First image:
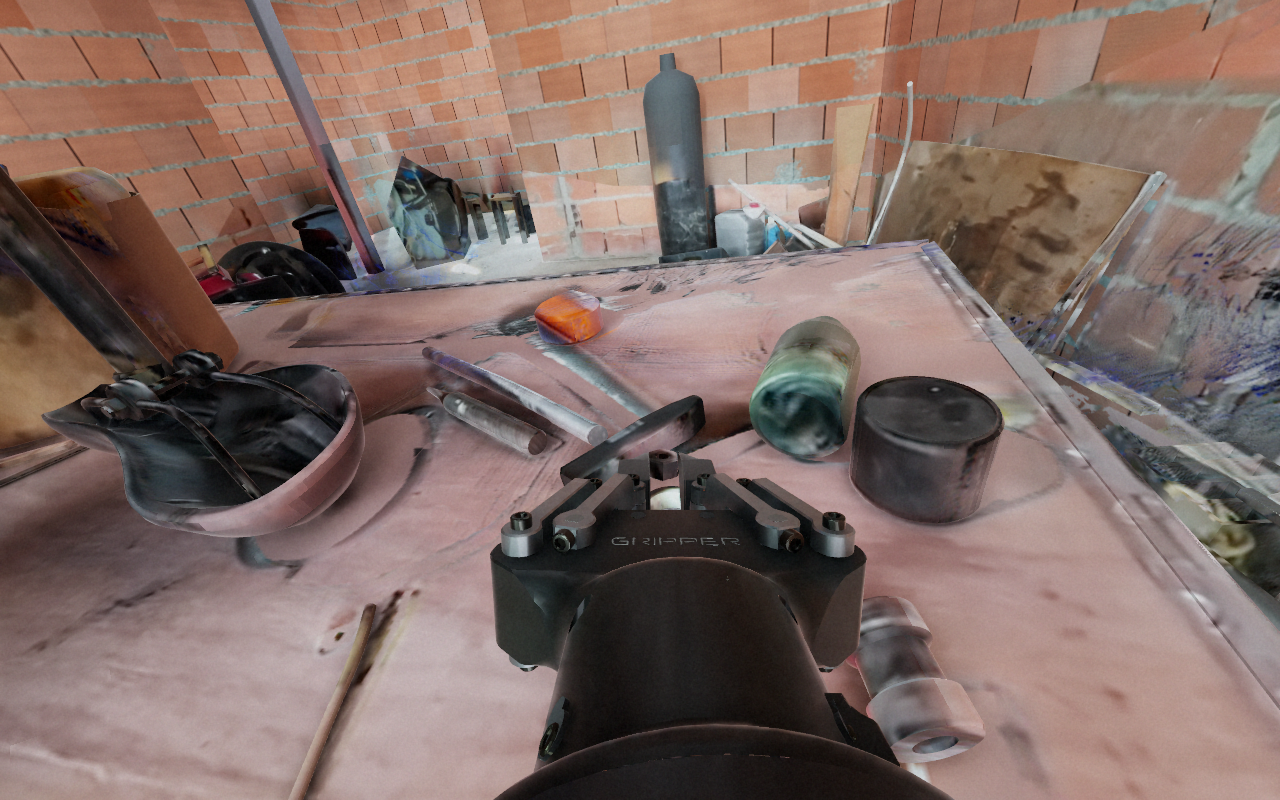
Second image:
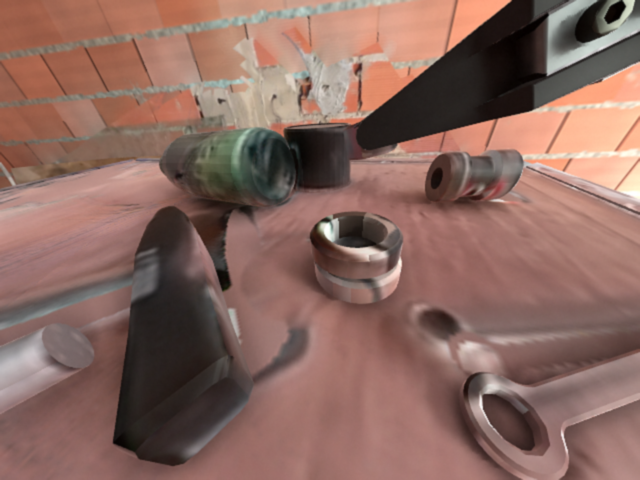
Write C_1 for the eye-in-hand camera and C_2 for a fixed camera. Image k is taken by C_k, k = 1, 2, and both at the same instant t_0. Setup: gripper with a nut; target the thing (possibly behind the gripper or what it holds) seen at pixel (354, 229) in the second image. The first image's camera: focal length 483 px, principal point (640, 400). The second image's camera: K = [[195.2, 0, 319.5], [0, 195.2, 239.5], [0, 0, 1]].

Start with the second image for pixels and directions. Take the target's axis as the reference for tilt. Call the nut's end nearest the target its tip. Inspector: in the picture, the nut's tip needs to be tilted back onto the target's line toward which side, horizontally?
Left
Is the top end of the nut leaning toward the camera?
No
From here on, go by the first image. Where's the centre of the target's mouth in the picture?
(669, 509)
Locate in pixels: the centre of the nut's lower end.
(662, 473)
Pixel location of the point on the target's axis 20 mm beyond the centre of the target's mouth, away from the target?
(664, 480)
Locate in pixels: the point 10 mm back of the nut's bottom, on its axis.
(662, 455)
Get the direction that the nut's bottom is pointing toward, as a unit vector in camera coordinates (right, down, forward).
[0.01, 0.93, 0.36]
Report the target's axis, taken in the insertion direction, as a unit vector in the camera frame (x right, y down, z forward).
[0.14, 0.83, 0.53]
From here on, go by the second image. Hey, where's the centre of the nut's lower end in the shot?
(372, 154)
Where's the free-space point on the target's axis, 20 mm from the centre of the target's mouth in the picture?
(357, 181)
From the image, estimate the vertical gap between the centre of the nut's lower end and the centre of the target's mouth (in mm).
28.9
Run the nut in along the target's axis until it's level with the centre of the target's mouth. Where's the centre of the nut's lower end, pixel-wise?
(366, 230)
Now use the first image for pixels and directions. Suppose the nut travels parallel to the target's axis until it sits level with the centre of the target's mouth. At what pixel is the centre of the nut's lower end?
(668, 515)
